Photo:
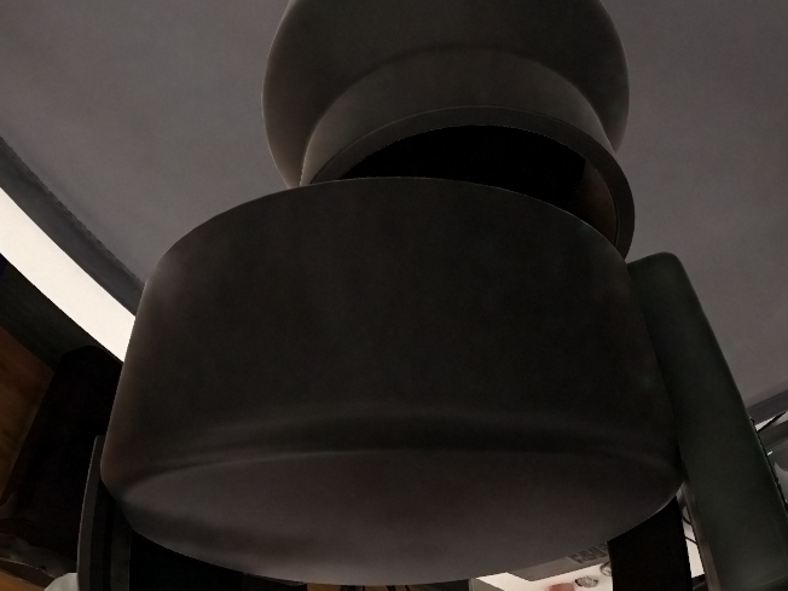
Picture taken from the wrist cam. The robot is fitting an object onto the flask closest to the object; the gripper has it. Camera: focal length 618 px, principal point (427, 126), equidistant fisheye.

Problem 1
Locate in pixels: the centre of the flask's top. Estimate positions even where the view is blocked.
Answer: (466, 255)
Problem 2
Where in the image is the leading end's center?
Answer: (390, 353)
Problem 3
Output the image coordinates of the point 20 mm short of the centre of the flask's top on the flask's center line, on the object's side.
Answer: (481, 366)
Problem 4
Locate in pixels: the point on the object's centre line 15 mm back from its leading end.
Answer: (395, 468)
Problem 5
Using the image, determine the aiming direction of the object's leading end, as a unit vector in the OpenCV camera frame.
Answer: [-0.07, -0.62, 0.78]
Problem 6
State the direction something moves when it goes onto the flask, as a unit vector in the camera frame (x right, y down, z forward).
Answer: [-0.05, -0.55, 0.83]
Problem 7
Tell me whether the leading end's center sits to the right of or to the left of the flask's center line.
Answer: left
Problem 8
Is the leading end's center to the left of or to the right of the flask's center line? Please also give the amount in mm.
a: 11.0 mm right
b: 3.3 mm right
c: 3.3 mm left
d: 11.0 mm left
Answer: d
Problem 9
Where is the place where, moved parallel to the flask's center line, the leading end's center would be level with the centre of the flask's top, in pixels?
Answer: (390, 239)
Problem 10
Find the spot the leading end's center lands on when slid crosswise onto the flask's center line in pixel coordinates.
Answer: (481, 366)
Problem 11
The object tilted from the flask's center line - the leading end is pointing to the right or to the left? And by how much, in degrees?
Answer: 1° left
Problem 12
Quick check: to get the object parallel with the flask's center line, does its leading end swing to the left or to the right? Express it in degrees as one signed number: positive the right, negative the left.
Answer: +1
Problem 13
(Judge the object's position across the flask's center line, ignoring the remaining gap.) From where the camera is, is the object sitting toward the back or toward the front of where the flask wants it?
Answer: front
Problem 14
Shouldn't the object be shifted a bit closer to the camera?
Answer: No
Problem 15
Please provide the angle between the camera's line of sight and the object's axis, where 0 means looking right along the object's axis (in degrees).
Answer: 59
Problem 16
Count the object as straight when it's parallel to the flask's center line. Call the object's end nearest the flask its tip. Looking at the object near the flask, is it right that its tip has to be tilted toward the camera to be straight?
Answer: No
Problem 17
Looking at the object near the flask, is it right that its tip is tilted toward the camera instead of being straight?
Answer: Yes
